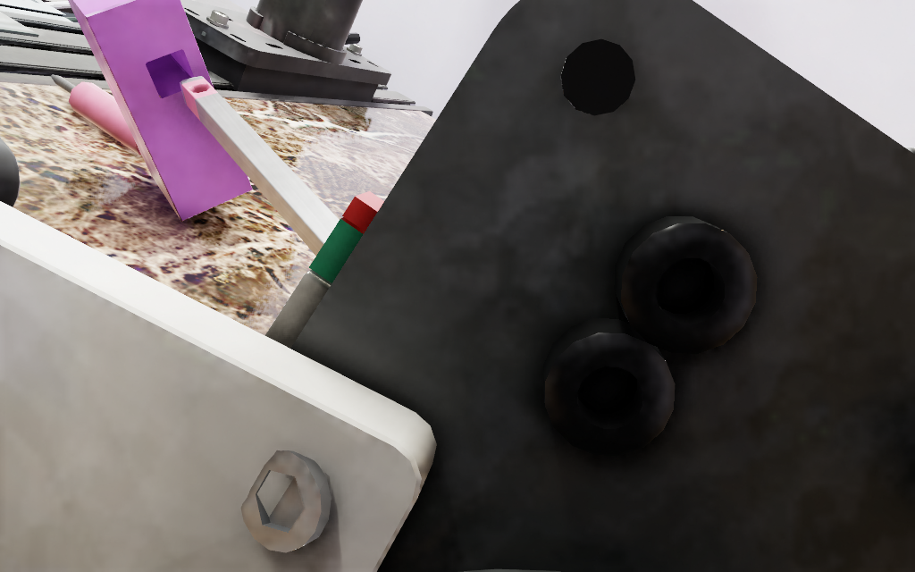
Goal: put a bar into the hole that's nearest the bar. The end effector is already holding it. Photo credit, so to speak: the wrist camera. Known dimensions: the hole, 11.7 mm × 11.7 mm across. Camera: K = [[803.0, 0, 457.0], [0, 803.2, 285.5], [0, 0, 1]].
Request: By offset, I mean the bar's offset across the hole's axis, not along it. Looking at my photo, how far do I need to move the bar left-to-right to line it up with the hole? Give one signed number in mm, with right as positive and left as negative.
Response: -3.9 mm
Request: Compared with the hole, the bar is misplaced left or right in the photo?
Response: Right
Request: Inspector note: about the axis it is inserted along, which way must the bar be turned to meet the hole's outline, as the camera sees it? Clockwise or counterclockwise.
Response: counterclockwise
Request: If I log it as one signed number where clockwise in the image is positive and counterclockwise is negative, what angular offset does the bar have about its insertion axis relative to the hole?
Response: 7°
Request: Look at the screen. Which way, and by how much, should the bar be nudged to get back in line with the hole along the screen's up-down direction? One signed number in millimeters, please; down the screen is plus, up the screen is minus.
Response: -3.5 mm
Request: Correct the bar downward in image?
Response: No
